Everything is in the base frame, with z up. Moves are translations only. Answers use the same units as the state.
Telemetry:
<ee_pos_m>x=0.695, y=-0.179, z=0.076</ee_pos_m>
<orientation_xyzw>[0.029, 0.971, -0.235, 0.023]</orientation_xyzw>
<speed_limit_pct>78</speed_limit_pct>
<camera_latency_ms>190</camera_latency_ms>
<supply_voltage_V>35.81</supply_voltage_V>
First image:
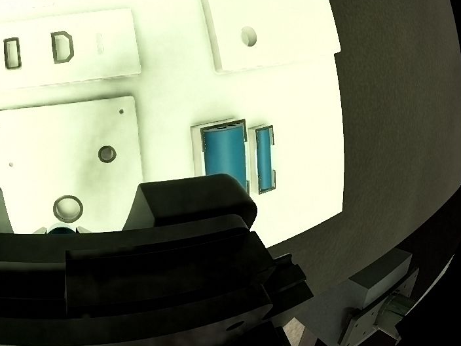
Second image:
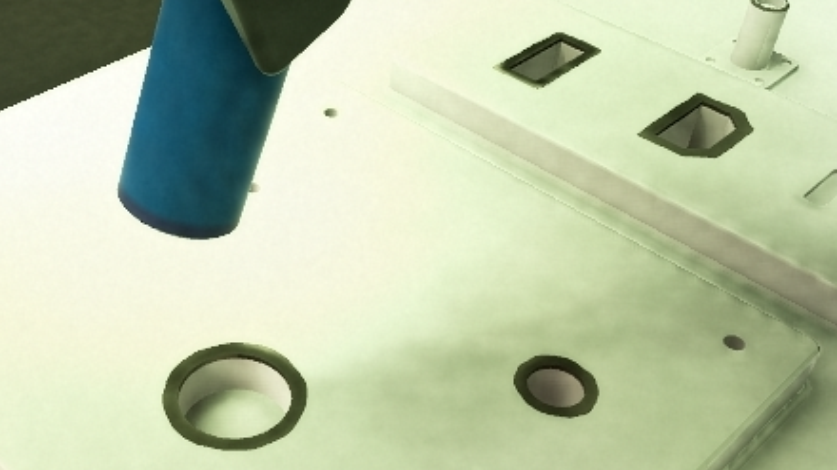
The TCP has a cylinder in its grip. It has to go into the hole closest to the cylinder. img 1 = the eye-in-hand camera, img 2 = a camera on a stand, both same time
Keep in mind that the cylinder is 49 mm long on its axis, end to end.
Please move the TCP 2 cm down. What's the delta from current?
x=0.000, y=0.000, z=-0.020
